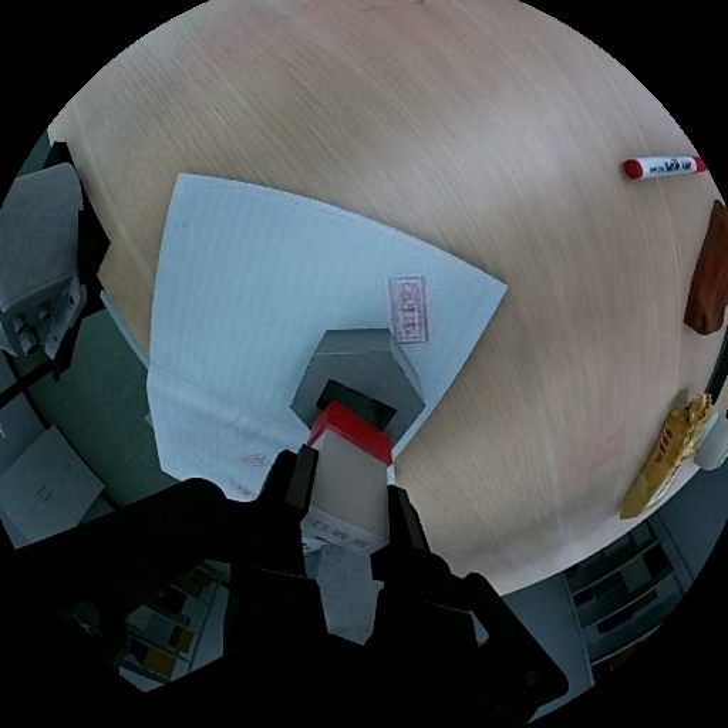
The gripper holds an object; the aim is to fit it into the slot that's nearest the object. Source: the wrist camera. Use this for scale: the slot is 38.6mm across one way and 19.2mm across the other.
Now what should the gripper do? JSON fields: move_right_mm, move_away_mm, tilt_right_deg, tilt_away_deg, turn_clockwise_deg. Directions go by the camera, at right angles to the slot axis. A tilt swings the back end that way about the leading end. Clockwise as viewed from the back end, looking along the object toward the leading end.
{"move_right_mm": 0.1, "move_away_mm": -12.3, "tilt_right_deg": -1, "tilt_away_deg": 5, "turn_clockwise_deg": -11}
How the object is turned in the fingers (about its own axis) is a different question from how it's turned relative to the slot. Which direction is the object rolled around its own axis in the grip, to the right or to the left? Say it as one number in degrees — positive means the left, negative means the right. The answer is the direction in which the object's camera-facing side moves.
-7.2
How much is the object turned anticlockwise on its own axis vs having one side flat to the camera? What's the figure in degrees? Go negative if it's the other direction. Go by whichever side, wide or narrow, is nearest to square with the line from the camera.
-31.6
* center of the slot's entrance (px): (356, 408)
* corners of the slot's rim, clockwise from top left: (329, 378), (398, 410), (380, 434), (314, 406)
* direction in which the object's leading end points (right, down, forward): [0.03, -0.36, 0.93]
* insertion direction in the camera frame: [0.06, -0.44, 0.90]
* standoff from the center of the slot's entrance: 3.2 mm
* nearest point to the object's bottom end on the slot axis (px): (355, 412)
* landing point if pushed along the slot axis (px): (353, 426)
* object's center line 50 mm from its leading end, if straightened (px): (341, 509)
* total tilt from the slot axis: 5.0 deg
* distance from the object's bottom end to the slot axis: 12.3 mm
